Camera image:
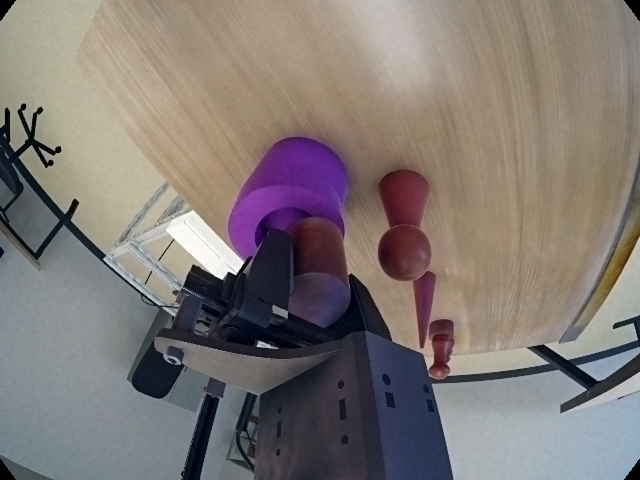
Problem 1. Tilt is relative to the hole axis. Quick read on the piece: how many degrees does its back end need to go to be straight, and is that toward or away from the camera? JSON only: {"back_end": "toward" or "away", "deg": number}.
{"back_end": "away", "deg": 5}
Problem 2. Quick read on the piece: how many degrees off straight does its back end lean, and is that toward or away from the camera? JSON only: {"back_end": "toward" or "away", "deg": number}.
{"back_end": "toward", "deg": 5}
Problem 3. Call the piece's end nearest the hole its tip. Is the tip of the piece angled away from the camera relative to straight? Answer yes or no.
yes
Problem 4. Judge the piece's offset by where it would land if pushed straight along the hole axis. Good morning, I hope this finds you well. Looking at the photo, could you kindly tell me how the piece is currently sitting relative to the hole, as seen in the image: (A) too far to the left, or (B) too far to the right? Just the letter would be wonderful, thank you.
B
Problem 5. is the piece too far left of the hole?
no
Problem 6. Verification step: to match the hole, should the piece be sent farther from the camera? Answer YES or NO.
YES
